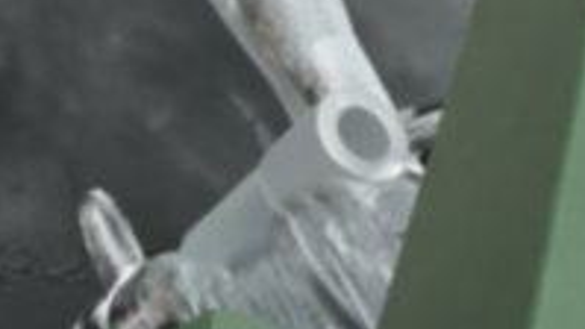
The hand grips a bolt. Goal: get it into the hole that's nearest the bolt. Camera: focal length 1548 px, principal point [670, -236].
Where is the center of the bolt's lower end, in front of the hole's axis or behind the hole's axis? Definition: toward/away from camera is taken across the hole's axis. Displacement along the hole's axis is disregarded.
behind

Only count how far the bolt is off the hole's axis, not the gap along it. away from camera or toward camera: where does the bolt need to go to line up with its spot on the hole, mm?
toward camera, 2.7 mm

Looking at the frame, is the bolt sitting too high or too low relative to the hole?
Too low

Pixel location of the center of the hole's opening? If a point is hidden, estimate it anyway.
[364, 132]

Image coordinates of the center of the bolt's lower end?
[437, 170]

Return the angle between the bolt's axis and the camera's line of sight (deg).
49°

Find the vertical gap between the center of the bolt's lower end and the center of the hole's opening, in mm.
1.5 mm

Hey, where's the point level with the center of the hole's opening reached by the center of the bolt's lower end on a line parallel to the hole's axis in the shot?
[429, 177]

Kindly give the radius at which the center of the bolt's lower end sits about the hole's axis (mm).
8.7 mm
